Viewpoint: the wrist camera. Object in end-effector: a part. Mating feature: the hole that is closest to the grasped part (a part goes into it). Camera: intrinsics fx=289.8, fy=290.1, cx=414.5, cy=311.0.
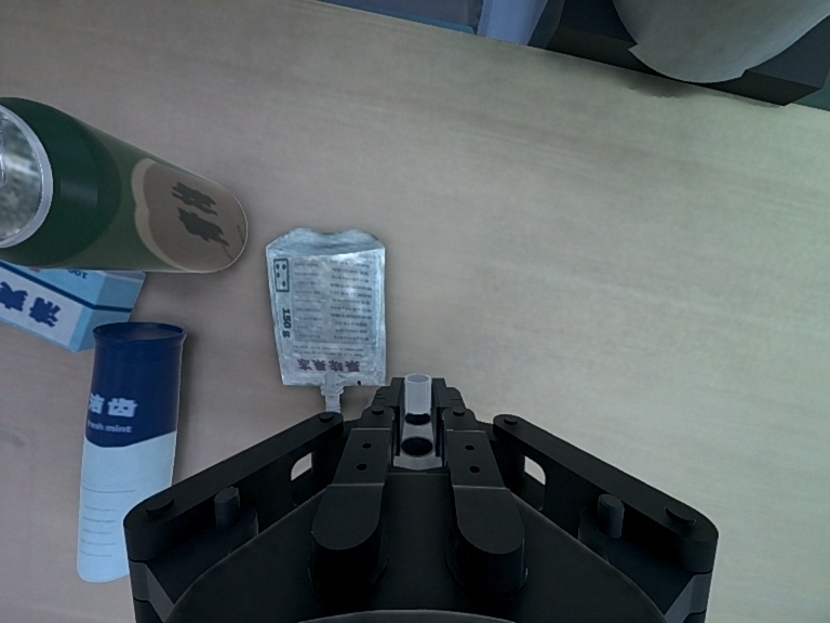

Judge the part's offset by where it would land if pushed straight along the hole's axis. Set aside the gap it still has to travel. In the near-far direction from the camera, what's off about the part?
It's too near the camera.
